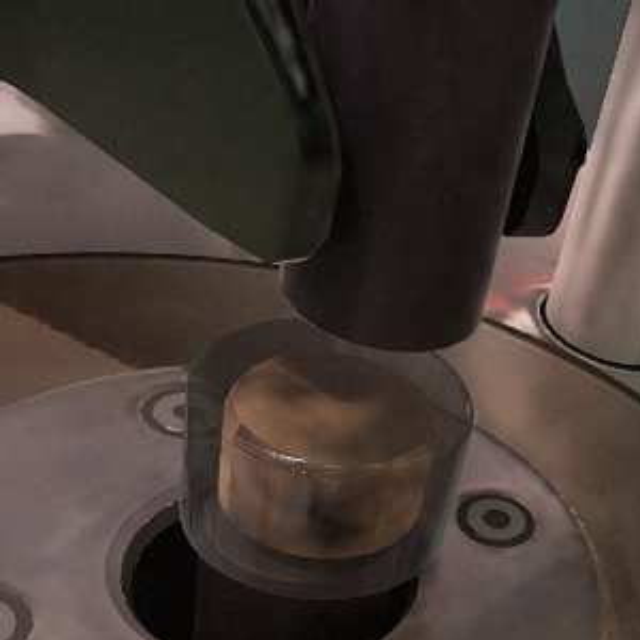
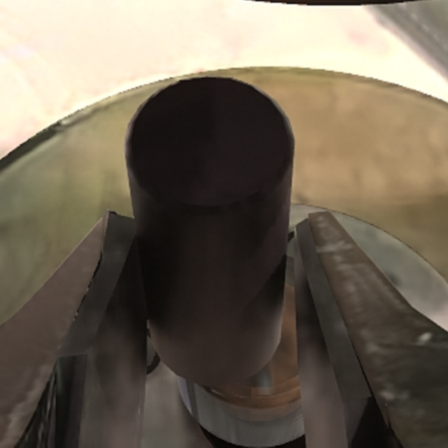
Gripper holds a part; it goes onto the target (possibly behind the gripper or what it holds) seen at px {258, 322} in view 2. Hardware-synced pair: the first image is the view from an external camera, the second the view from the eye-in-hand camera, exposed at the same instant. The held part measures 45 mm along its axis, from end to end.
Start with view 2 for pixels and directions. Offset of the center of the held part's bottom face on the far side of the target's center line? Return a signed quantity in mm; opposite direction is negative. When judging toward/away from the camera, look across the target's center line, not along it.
-3.5
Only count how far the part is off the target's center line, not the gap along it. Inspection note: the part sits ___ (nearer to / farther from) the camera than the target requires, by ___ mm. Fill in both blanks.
Nearer to, 3.5 mm
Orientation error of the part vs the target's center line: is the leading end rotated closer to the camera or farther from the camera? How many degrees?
0°
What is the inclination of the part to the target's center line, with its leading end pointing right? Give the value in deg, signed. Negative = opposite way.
0
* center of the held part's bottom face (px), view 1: (384, 301)
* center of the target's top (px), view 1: (341, 383)
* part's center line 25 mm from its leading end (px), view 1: (428, 49)
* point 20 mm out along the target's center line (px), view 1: (371, 192)
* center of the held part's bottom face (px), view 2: (215, 326)
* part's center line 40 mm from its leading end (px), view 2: (209, 164)
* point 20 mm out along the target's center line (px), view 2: (260, 253)
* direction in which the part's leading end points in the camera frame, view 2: [0.04, 0.58, 0.81]
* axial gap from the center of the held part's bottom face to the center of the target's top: 5.8 mm
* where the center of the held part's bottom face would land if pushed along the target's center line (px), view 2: (216, 344)
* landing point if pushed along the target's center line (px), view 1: (375, 350)
